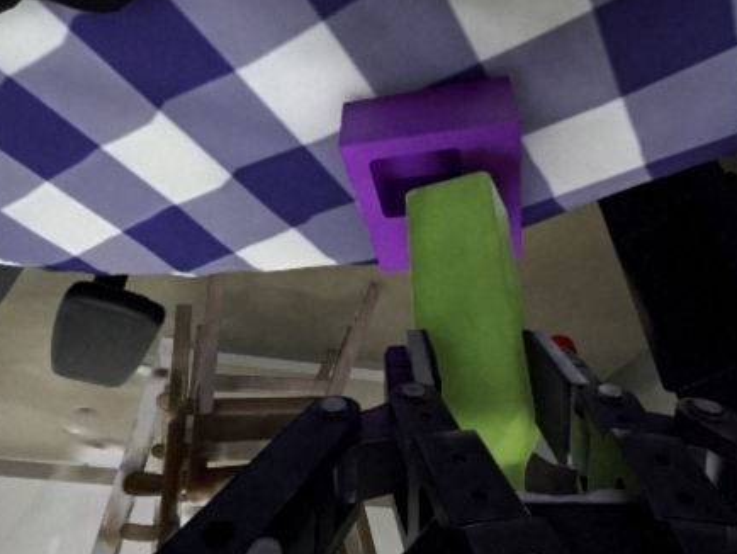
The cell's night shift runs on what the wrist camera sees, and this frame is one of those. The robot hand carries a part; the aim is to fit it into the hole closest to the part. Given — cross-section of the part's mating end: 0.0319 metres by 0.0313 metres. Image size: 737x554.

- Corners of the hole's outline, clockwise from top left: x=366, y=160, x=459, y=147, x=467, y=208, x=384, y=218
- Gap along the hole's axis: 7 mm

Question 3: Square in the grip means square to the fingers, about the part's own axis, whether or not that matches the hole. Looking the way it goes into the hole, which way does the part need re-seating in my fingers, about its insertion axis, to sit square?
Clockwise
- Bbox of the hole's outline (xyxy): [366, 147, 467, 218]
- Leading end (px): x=456, y=198
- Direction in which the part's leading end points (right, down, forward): [-0.02, -0.85, 0.52]

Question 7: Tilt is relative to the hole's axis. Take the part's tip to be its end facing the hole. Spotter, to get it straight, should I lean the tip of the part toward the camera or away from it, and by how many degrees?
Away from the camera, 11°

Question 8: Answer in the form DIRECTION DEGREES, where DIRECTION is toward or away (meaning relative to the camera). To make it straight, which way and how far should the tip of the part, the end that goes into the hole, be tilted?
away 11
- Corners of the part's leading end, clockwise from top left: x=404, y=189, x=485, y=167, x=505, y=206, x=431, y=224

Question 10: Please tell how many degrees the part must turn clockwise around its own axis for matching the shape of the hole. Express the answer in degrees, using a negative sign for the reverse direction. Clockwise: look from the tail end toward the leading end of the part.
13

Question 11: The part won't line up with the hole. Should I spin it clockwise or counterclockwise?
Spin it 13° clockwise.
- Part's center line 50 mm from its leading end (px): x=472, y=325
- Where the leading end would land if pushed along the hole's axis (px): x=455, y=185
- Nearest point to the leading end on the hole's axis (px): x=419, y=197

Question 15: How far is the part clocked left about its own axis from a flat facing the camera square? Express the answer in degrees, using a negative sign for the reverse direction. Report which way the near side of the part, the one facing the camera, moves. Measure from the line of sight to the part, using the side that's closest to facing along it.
14
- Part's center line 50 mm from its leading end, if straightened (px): x=470, y=312
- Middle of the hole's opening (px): x=419, y=185
